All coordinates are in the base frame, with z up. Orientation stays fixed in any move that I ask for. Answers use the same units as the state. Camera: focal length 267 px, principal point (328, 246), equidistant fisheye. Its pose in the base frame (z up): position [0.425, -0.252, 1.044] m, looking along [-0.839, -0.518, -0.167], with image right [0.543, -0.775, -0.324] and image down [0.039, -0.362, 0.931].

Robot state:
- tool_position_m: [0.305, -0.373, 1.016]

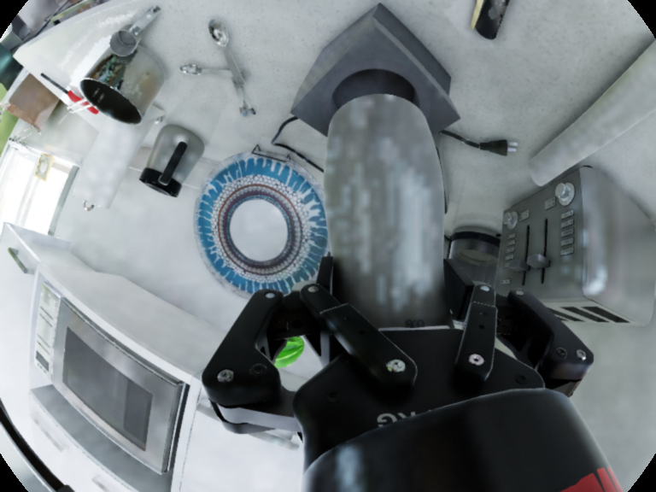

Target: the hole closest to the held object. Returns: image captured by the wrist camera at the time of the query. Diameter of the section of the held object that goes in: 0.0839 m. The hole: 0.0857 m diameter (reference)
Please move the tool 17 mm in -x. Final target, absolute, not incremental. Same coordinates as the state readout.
[0.288, -0.373, 1.016]
